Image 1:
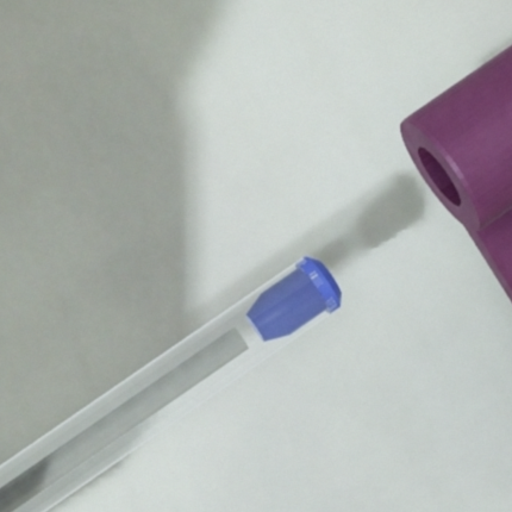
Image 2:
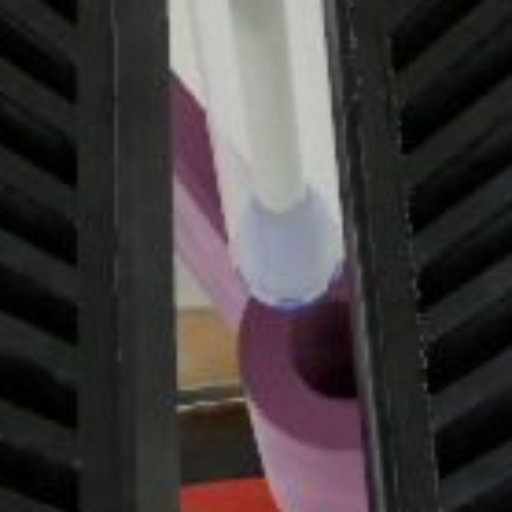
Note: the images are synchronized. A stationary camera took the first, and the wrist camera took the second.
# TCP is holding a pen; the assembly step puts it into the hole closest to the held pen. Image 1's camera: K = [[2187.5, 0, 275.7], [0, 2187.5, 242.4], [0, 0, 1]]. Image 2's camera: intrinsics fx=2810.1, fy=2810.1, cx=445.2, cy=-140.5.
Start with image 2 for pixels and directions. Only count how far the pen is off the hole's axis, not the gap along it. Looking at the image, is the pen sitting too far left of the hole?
Yes

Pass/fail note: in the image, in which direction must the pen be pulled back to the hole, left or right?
Right
